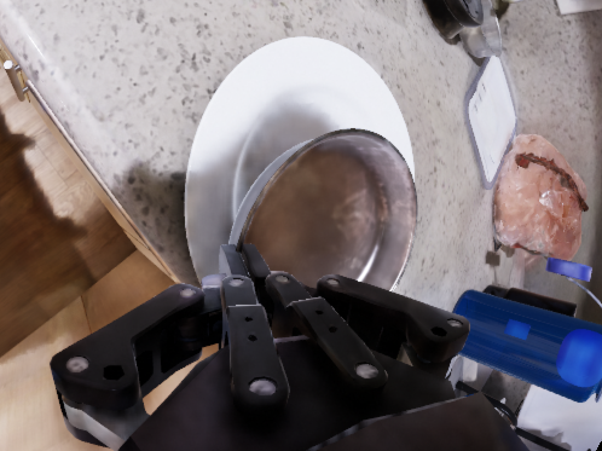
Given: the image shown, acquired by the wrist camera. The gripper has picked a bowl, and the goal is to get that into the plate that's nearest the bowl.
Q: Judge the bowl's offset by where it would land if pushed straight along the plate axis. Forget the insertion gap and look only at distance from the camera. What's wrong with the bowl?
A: Too close to the camera.
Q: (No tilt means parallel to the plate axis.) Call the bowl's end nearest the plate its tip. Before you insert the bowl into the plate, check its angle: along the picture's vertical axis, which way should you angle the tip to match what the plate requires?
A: Down
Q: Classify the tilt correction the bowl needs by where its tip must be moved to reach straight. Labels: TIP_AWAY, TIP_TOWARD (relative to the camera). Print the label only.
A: TIP_TOWARD
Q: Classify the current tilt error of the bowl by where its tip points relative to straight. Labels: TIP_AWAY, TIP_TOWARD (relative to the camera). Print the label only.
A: TIP_AWAY
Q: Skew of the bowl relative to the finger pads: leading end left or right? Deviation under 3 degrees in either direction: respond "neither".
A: Left
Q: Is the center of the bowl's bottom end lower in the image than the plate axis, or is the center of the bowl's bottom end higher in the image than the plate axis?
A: Lower
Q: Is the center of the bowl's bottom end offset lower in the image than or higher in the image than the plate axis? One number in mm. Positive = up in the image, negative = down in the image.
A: -27.5
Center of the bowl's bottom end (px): [315, 238]
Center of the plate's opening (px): [333, 197]
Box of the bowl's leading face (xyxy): [229, 142, 378, 320]
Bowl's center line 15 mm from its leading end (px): [330, 247]
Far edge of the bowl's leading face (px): [373, 247]
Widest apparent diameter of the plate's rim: 298 px
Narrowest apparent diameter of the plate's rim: 214 px
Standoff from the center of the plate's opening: 20.2 mm
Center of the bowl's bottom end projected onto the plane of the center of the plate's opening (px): [294, 232]
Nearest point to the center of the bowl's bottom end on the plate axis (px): [354, 200]
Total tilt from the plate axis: 10 degrees
